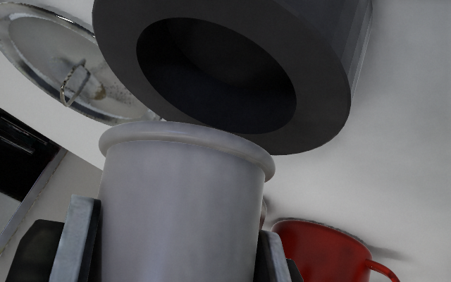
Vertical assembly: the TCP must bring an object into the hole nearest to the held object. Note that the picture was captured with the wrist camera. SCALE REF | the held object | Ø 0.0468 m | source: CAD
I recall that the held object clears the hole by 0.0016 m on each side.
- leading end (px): [189, 152]
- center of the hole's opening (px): [213, 85]
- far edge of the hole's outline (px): [197, 120]
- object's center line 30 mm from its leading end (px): [170, 269]
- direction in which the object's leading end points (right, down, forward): [0.12, -0.93, 0.34]
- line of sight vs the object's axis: 73 deg
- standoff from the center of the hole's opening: 22 mm
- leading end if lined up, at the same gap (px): [183, 148]

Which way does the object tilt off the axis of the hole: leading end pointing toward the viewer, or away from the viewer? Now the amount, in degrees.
toward, 4 deg

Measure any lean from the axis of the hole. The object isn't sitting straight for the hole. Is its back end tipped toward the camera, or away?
Away

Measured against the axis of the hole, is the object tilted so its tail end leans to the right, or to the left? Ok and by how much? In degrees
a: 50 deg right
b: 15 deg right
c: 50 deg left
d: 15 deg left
b
